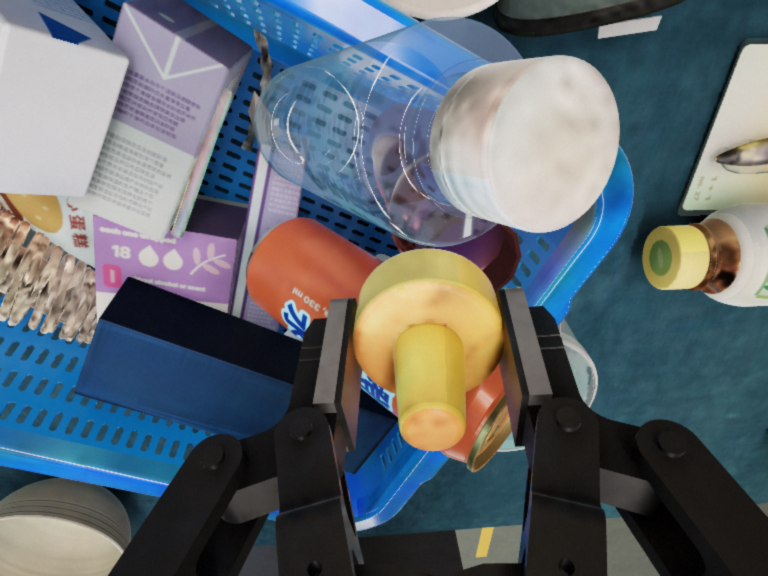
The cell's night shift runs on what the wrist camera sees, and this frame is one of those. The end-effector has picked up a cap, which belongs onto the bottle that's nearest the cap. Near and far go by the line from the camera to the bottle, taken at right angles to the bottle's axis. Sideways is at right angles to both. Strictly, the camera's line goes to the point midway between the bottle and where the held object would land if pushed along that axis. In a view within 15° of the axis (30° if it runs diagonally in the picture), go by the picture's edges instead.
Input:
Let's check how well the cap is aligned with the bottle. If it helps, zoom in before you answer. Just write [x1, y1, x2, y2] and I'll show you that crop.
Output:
[260, 140, 670, 550]
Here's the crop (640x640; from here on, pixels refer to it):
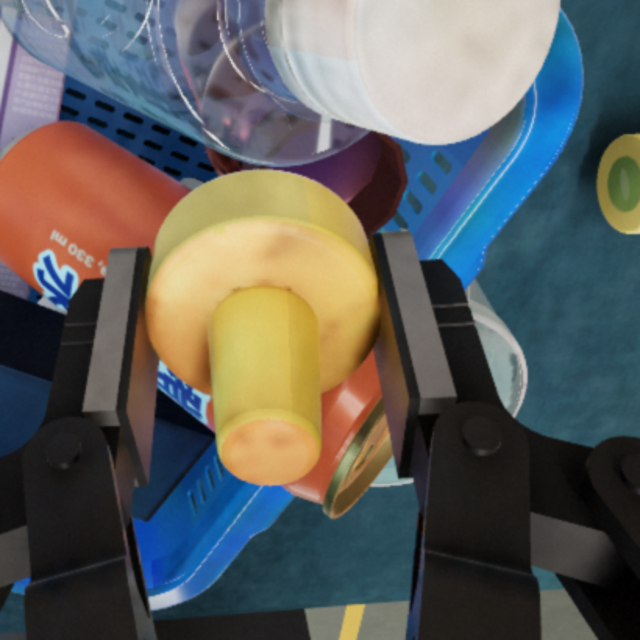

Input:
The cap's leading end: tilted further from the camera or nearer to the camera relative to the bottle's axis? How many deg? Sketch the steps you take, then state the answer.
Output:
Leading end at (259, 260)
30 mm back along its center line: (264, 367)
If it were straight, that would be at (288, 368)
The difference has a component of 7.2 px nearer to the camera
At about 4.64 px/mm, that's 7.2 / 4.64 = 1.6 mm
Its rear end leans asin(1.6 / 30) = 3° that way, so its leading end points further from the camera
=> 3° further

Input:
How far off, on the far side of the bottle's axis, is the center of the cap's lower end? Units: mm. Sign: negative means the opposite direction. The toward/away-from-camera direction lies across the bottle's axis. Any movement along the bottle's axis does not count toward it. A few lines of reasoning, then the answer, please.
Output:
Leading end at (259, 260), bottle at (330, 189)
Gap along the axis ≈ 27.3 mm
Pushed straight on, it lands at (241, 190)
Its miss has a component of 29.7 px nearer to the camera
Scale that way ≈ 3.82 px/mm
Offset = 29.7 / 3.82 = 7.8 mm
=> -7.8

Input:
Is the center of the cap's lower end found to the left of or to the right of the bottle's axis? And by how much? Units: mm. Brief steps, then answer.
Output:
Leading end at (259, 260), bottle at (330, 189)
Gap along the axis ≈ 27.3 mm
Pushed straight on, it lands at (241, 190)
Its miss has a component of 84.5 px to the left
Scale that way ≈ 4.53 px/mm
Offset = 84.5 / 4.53 = 18.7 mm
=> 18.7 mm left
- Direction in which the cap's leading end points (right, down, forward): [0.04, -0.53, 0.84]
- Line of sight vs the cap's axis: 35°
